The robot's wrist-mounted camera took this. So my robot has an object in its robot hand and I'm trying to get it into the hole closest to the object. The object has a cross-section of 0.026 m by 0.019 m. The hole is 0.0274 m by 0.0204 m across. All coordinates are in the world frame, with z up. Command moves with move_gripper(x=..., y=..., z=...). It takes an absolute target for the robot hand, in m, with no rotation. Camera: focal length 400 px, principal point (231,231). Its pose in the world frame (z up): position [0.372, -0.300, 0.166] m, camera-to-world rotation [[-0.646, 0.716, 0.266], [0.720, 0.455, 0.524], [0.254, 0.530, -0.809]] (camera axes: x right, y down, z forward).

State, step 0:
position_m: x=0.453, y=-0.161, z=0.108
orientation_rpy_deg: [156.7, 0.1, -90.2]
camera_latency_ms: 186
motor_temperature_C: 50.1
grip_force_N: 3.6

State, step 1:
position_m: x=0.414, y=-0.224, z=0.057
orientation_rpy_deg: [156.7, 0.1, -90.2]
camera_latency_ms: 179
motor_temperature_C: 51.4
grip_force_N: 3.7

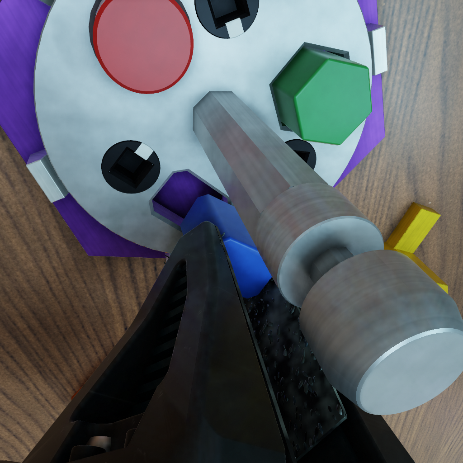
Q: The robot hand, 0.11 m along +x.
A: move_gripper(x=0.524, y=-0.224, z=0.057)
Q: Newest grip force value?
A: 3.7 N
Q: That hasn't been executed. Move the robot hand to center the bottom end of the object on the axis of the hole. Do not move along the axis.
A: move_gripper(x=0.415, y=-0.235, z=0.057)
